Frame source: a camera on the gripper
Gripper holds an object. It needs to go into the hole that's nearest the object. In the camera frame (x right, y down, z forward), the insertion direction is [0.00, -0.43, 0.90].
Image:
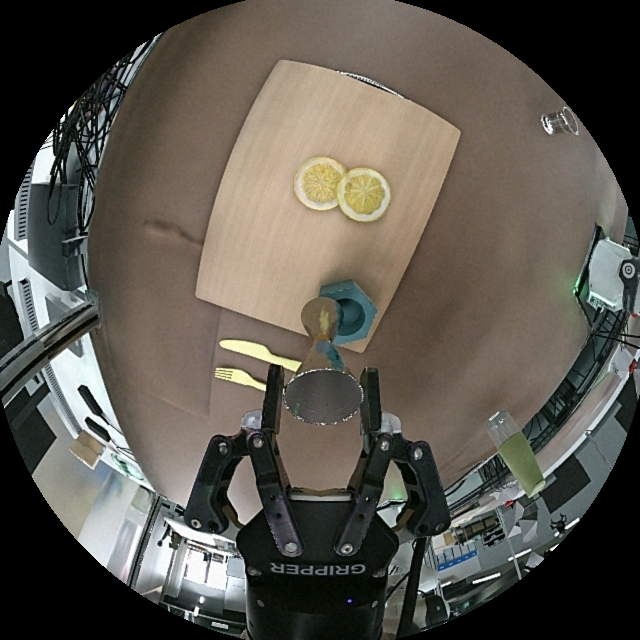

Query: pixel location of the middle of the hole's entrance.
[345, 317]
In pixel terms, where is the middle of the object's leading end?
[322, 317]
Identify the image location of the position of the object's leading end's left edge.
[301, 320]
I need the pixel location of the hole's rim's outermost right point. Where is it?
[365, 315]
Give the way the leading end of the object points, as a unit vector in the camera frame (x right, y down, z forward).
[0.00, -0.43, 0.90]
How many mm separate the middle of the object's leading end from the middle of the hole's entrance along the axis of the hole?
Can't tell exactly from this far: about 7 to 32 mm. A closer look would help.
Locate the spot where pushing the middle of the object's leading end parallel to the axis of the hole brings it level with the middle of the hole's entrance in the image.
[322, 312]
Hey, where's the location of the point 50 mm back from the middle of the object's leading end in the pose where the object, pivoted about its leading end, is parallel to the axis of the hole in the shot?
[323, 342]
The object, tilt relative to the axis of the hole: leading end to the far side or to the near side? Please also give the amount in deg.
far side, 0.1°
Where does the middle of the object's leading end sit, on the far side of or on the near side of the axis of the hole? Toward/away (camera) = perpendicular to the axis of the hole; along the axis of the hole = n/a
near side
